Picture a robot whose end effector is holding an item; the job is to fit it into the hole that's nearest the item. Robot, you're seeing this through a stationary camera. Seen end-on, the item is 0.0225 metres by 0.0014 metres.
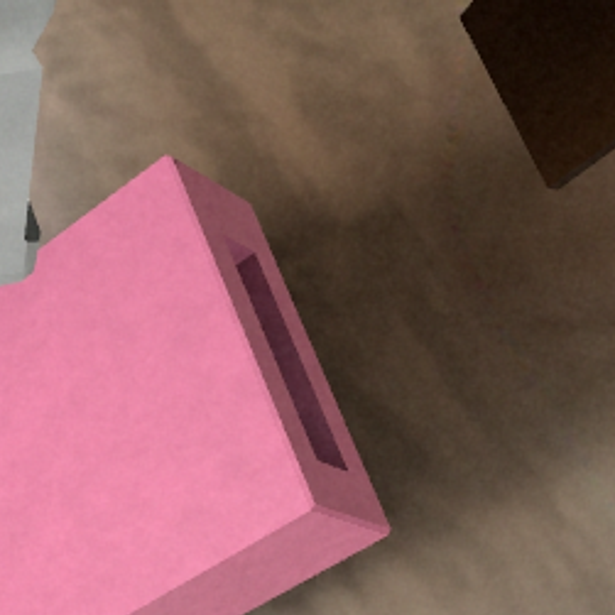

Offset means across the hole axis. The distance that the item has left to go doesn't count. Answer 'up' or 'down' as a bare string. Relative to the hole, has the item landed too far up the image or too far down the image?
up

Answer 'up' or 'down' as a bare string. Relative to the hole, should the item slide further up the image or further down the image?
down

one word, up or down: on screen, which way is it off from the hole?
up

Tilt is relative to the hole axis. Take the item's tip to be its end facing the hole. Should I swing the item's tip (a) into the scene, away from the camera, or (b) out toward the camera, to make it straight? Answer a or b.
b

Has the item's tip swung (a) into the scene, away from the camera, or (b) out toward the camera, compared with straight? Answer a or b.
a

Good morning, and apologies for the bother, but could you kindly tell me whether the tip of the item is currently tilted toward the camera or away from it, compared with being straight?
Away

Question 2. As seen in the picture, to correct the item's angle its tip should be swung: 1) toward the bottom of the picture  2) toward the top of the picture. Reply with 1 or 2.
2

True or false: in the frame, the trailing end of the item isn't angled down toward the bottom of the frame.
True

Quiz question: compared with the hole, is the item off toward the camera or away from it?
Toward it
